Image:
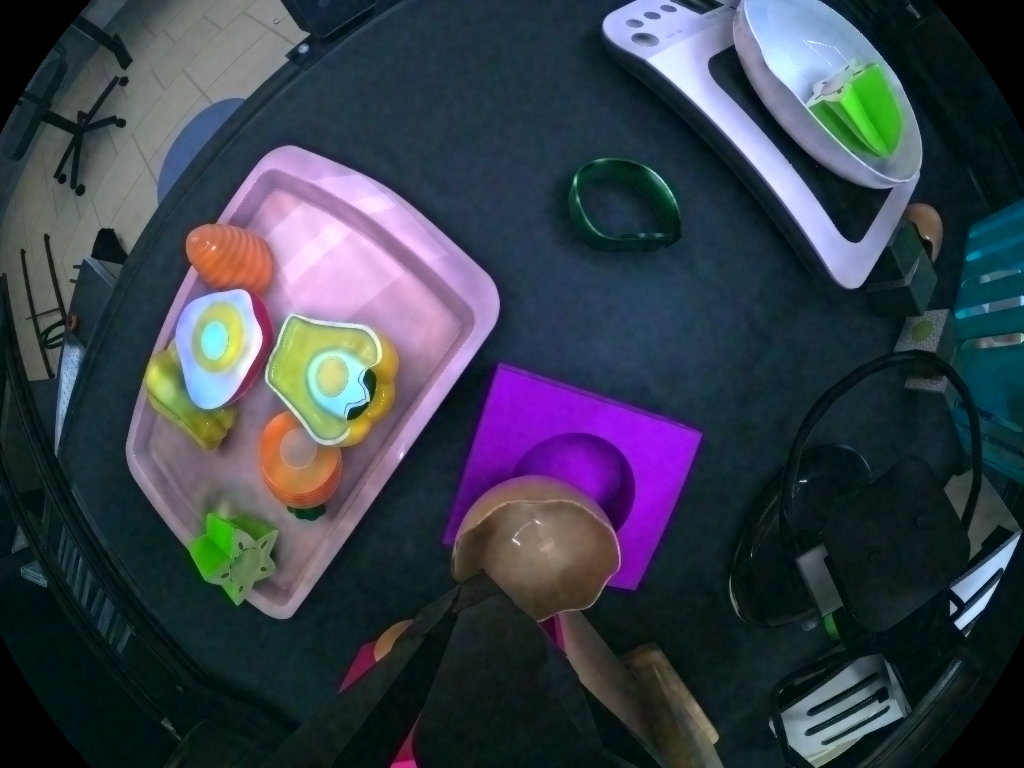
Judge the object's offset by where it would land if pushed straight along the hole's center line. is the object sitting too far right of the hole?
no
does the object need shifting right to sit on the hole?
yes
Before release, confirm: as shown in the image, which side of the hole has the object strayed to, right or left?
Left
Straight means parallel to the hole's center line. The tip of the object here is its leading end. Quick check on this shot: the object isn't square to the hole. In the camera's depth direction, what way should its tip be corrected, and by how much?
Away from the camera, 12°
